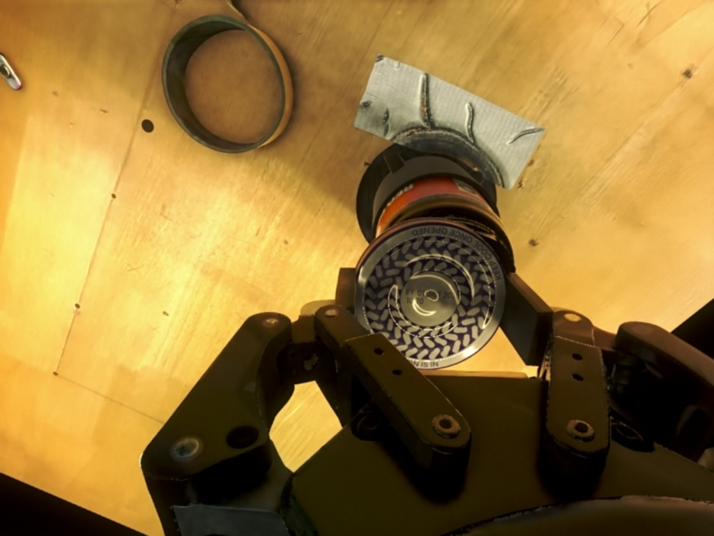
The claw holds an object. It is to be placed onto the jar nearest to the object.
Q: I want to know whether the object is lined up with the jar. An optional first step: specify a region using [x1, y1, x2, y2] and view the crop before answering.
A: [310, 140, 590, 420]
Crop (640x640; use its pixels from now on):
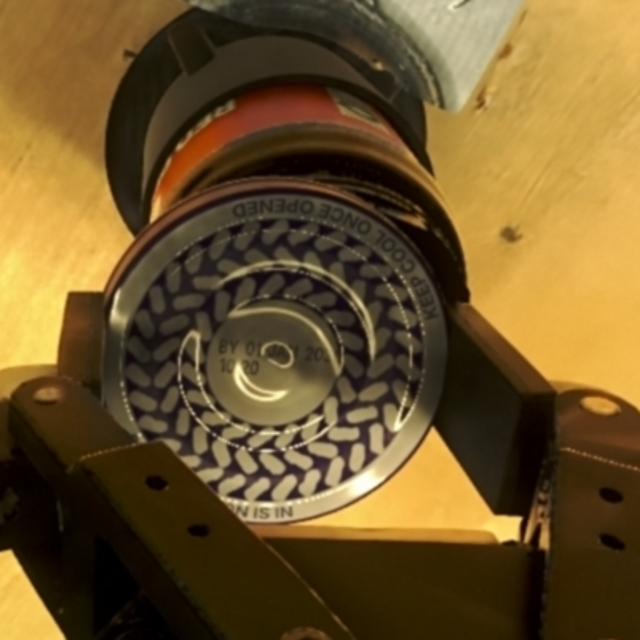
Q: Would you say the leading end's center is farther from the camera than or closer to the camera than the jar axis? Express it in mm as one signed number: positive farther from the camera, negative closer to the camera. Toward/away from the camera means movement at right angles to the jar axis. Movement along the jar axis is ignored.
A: -5
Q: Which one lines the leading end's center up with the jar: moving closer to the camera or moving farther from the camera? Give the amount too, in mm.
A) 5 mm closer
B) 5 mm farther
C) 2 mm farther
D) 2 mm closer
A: B
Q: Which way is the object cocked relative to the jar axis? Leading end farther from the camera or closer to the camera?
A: farther
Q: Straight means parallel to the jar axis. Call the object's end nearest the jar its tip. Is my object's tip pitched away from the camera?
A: Yes.
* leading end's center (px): (264, 349)
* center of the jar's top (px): (317, 341)
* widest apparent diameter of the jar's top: 305 px
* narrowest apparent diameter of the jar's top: 258 px
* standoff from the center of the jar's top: 7 mm
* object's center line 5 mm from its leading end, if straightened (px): (266, 362)
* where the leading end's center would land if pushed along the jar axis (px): (261, 331)
